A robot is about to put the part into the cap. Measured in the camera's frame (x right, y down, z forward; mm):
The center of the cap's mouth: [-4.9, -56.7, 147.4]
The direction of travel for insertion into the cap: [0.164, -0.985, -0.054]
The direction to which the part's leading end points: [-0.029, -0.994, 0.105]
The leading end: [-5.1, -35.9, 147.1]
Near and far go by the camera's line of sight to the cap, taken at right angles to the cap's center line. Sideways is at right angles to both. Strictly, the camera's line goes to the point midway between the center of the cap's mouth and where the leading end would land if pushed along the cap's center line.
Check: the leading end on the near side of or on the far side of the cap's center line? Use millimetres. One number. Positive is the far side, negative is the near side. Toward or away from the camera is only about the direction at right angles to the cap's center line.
-1.7

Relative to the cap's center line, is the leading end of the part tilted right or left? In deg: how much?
10° left

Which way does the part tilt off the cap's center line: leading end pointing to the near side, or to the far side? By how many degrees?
10° to the far side

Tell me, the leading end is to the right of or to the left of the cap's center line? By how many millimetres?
3.1 mm right
